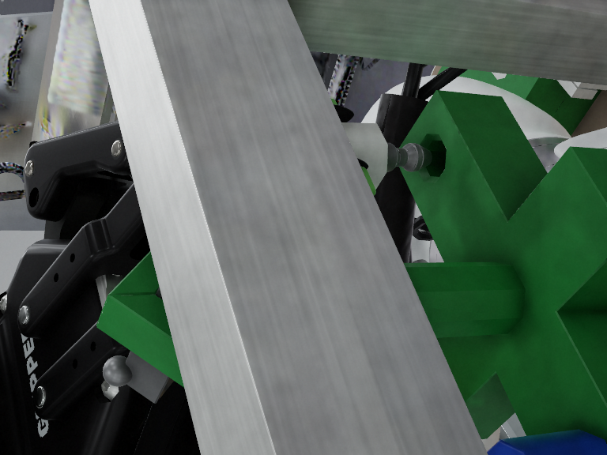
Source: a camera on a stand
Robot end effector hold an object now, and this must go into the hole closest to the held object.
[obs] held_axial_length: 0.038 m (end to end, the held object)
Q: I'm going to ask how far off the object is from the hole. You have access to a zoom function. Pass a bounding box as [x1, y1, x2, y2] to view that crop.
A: [340, 60, 500, 220]
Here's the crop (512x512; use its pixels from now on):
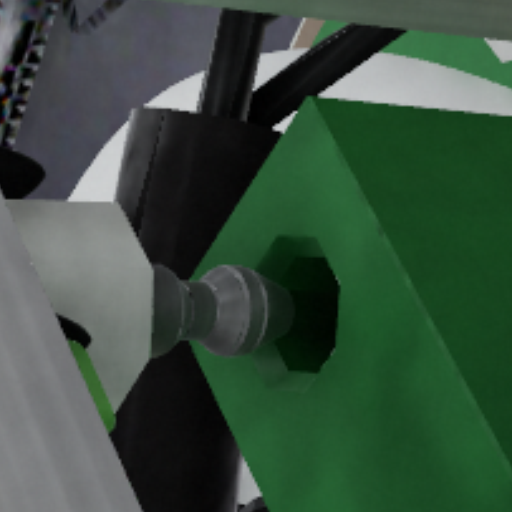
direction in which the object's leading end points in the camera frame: [0.88, -0.03, 0.48]
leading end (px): (282, 311)
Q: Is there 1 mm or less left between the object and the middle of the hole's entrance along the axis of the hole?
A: yes
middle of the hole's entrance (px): (291, 313)
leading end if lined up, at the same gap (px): (282, 313)
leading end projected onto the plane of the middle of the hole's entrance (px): (290, 311)
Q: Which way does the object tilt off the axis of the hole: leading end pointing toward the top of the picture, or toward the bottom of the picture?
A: up
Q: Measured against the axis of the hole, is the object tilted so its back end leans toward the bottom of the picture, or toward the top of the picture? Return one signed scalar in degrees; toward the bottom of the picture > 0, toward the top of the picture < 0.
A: 2
